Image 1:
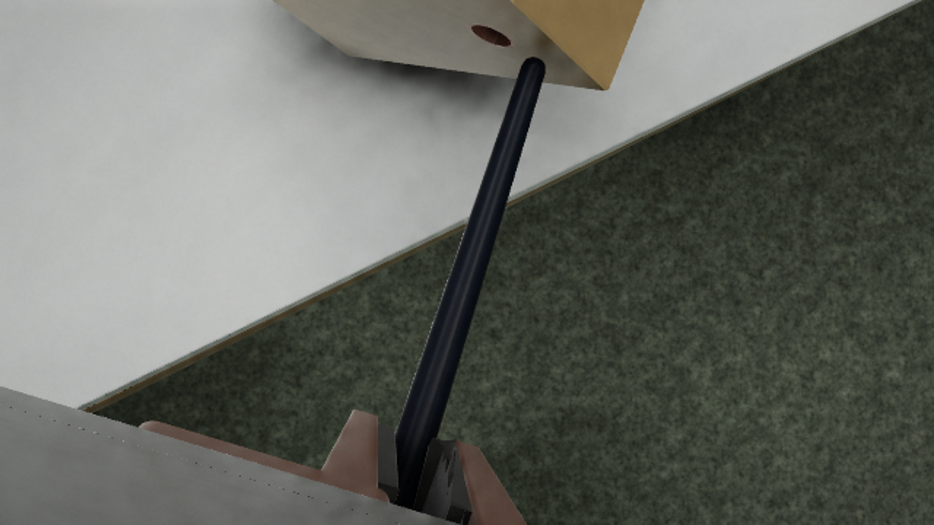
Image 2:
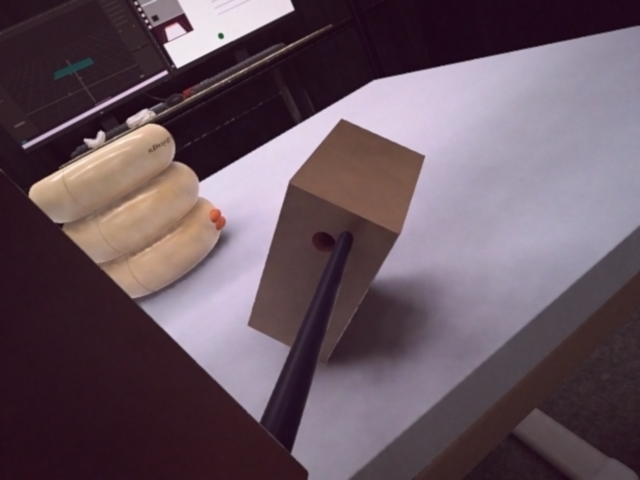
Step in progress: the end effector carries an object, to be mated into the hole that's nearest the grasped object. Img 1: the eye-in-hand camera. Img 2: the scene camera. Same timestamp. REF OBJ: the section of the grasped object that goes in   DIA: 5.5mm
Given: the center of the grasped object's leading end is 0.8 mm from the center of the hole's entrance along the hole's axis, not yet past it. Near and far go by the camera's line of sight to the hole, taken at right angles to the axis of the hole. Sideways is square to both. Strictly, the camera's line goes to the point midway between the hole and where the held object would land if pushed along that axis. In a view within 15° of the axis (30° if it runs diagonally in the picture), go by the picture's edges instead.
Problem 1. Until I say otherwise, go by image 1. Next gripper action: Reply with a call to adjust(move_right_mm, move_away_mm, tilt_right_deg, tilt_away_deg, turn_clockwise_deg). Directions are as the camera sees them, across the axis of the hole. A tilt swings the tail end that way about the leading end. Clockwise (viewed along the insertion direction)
adjust(-8.7, 0.8, -5, -1, 0)
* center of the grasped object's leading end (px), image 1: (536, 58)
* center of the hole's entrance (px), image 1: (491, 35)
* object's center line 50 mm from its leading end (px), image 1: (447, 337)
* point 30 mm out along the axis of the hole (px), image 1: (424, 194)
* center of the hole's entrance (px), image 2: (323, 242)
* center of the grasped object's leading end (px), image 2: (347, 234)
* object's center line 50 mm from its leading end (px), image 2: (292, 390)
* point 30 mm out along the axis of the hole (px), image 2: (282, 315)
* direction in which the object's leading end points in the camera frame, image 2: [0.25, -0.57, 0.78]
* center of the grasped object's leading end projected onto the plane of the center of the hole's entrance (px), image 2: (348, 232)
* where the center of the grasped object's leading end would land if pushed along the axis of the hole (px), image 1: (538, 54)

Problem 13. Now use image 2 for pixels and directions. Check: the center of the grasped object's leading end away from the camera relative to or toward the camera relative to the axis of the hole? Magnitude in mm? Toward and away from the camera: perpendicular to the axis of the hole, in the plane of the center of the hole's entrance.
toward, 7.2 mm

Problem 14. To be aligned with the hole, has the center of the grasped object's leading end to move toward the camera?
no
